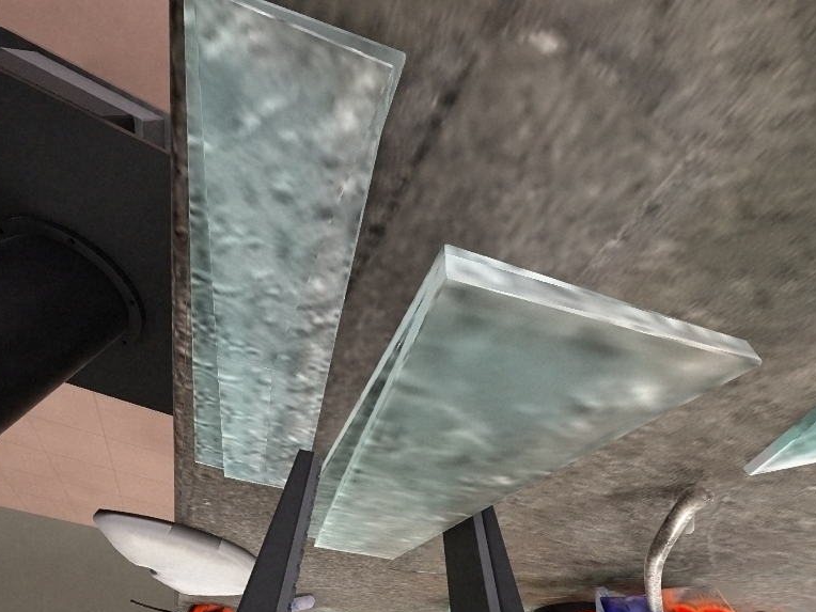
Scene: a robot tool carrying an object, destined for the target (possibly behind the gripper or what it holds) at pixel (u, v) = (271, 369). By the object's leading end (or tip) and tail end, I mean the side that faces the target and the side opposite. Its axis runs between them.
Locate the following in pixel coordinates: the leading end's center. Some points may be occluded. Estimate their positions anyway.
(379, 484)
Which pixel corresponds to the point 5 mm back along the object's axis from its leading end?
(377, 500)
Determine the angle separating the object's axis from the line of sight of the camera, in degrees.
69
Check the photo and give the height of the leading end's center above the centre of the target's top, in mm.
28
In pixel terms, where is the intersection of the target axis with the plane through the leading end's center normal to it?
(239, 432)
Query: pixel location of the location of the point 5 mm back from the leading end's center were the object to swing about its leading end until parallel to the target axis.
(378, 499)
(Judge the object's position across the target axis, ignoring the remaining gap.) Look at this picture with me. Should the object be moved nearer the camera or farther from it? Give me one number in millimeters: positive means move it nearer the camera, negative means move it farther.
+10 mm
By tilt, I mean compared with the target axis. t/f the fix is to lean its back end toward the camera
true
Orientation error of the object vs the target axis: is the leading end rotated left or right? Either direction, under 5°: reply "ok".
ok
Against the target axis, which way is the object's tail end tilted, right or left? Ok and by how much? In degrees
1° right
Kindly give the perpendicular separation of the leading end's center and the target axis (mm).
44
